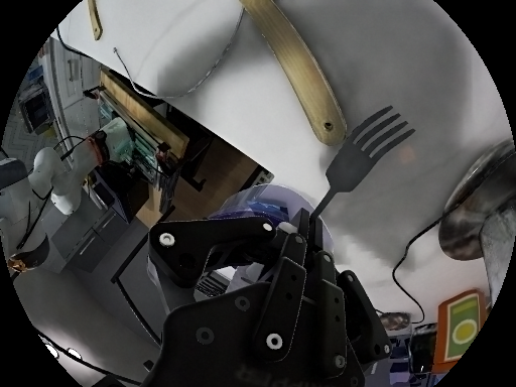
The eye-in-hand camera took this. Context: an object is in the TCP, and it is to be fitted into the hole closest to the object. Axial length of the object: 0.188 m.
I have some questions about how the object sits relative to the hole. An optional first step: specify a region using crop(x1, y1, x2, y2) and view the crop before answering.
crop(190, 230, 300, 340)
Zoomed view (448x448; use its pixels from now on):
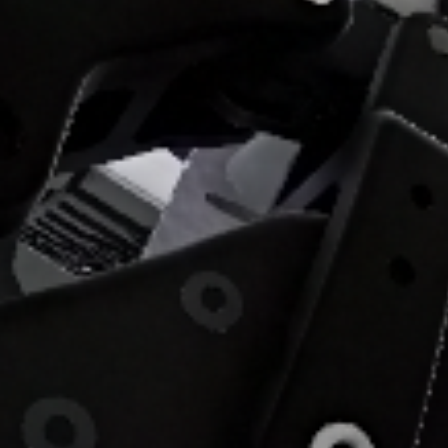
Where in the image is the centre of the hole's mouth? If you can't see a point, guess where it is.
(245, 215)
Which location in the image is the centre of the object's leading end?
(249, 197)
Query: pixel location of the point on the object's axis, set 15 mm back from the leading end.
(276, 172)
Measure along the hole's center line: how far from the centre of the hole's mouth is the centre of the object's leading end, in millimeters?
Hard to tell from this far: probably 0 to 13 mm. A closer look would help.
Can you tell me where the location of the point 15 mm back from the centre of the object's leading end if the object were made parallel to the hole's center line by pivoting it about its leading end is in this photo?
(262, 183)
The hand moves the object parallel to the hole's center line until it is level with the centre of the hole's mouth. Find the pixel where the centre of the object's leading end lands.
(247, 199)
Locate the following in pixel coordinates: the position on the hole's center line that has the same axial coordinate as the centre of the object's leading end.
(248, 212)
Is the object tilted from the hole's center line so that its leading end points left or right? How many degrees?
left, 14°
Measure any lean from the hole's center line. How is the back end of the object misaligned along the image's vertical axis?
Tilted up
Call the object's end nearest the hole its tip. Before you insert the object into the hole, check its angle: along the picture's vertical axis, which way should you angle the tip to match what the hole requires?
Up
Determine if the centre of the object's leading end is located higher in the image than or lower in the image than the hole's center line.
higher
